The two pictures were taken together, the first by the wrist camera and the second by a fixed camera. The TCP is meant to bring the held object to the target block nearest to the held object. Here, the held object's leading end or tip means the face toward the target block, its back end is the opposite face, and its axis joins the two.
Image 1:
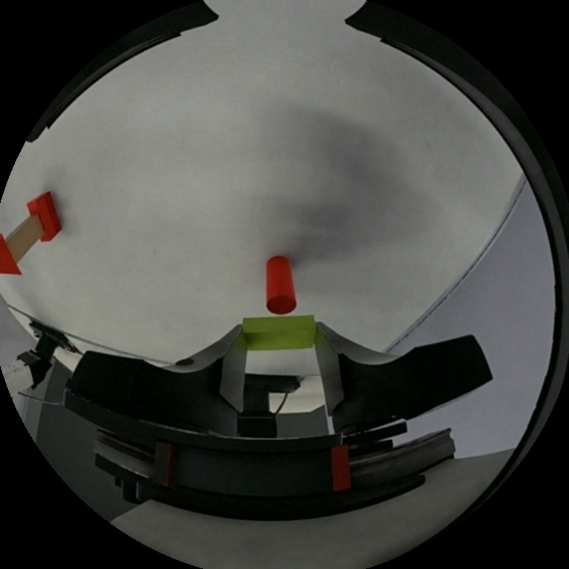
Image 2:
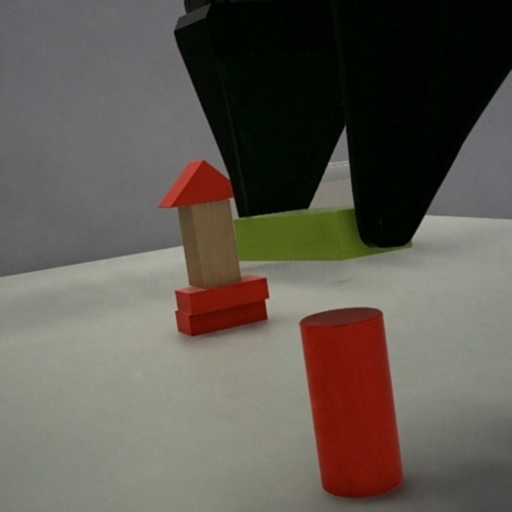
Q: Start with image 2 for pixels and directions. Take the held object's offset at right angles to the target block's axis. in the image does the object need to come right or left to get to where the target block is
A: right
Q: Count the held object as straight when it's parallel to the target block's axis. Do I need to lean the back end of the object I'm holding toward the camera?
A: Yes.
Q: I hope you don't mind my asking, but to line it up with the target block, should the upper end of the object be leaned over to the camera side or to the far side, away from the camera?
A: Camera side
